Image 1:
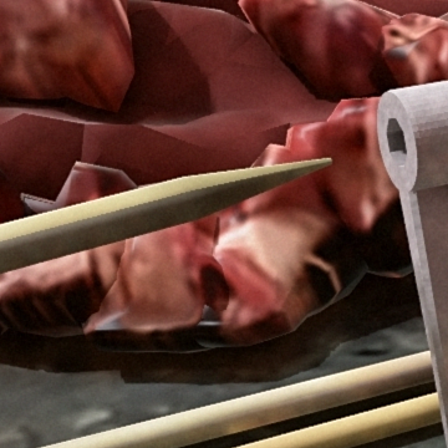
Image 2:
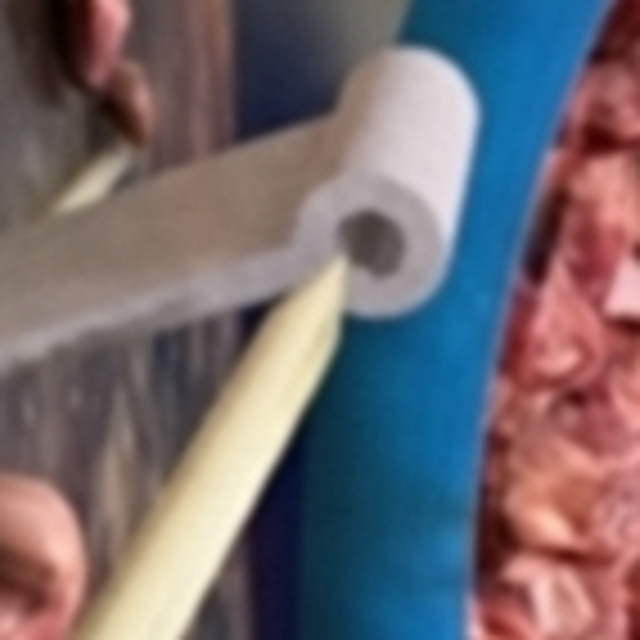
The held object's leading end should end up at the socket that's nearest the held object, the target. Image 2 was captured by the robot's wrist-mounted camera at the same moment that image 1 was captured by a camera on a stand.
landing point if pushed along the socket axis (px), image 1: [392, 149]
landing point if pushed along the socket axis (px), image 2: [352, 229]
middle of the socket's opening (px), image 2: [369, 245]
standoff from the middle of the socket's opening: 7 mm
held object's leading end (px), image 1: [331, 160]
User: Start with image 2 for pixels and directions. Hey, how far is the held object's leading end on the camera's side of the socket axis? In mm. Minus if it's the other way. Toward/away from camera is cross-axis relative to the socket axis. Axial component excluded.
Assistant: 1
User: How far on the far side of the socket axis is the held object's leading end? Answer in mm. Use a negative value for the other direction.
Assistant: -1
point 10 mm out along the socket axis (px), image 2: [356, 288]
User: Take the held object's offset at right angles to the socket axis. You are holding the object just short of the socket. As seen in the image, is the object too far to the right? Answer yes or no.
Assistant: No
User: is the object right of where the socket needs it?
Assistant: no
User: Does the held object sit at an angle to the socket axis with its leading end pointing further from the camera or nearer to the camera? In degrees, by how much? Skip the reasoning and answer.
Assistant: nearer, 2°
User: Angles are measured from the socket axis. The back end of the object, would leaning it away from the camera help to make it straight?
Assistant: No
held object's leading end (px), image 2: [342, 261]
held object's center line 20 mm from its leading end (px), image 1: [154, 208]
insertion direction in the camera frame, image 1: [0.88, -0.22, 0.42]
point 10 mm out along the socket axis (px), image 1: [312, 157]
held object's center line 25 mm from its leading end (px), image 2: [271, 385]
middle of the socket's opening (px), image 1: [396, 142]
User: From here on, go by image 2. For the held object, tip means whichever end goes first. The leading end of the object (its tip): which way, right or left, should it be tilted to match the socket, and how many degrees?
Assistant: Left, 4°
